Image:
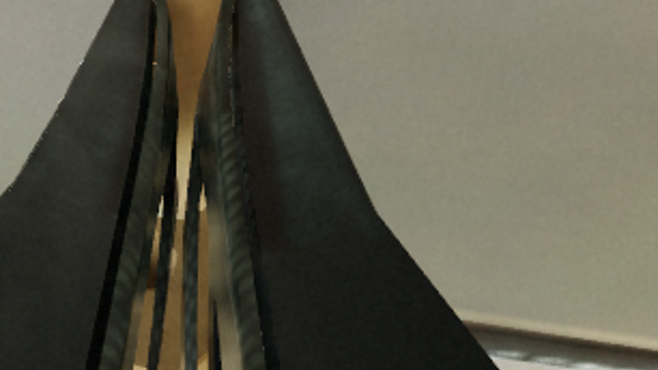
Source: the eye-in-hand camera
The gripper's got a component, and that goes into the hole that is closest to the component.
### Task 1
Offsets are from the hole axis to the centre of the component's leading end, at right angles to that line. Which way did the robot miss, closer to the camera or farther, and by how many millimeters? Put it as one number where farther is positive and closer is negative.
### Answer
-2.7 mm

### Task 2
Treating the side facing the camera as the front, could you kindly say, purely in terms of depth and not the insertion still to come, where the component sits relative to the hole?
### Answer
In front of it

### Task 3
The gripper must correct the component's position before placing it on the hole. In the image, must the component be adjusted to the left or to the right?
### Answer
To the left

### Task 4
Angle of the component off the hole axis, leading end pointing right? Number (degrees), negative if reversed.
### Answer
1

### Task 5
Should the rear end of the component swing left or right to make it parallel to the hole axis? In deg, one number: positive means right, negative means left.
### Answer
1

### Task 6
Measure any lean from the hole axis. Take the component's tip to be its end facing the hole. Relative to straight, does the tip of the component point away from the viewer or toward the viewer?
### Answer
toward

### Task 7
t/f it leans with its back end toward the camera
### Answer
false
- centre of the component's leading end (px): [173, 198]
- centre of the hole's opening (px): [138, 257]
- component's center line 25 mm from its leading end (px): [186, 21]
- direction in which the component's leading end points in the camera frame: [-0.01, 0.72, 0.69]
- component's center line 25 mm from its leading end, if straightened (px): [189, 38]
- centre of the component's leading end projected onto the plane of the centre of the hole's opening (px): [166, 279]
